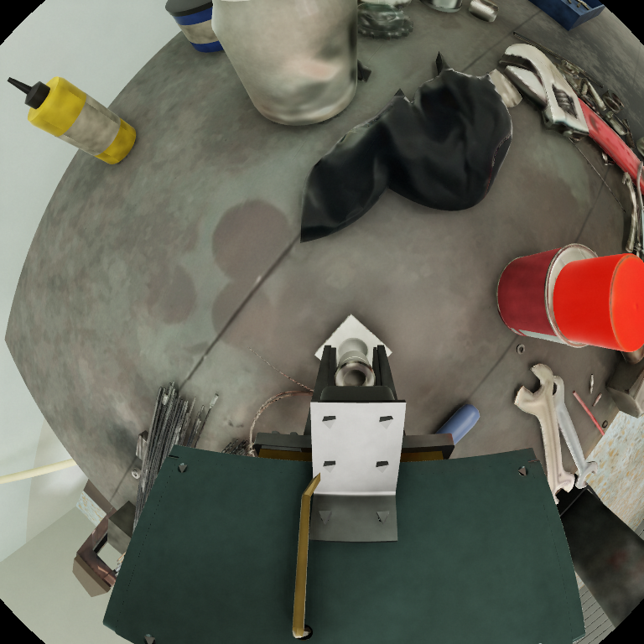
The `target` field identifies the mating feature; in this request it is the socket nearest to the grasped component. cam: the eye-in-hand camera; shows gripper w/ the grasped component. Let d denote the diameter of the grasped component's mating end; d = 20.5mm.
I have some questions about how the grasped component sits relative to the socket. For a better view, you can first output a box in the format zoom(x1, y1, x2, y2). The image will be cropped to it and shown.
zoom(320, 320, 420, 420)
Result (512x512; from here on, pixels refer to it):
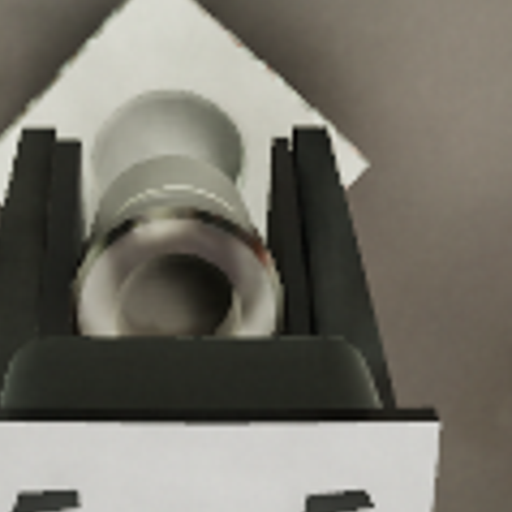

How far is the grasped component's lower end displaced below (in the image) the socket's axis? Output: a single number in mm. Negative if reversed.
3.4

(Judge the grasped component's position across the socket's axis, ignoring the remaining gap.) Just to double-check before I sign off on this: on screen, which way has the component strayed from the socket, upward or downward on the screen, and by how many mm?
Downward, 3.4 mm

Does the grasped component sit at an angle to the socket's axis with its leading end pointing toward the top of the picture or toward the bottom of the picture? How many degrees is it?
down, 2°
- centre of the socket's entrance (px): (168, 166)
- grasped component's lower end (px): (171, 233)
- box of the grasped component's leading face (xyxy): [93, 155, 250, 309]
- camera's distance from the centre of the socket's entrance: 22.3 cm
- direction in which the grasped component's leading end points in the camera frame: [0.09, -0.03, 1.00]
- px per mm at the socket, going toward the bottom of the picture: 6.6

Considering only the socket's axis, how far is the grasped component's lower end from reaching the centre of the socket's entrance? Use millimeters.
Can't tell exactly from nearly end-on: roughly 18 to 41 mm. A side view would settle it.
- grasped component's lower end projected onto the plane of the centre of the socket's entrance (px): (169, 189)
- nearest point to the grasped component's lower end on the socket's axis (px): (171, 207)
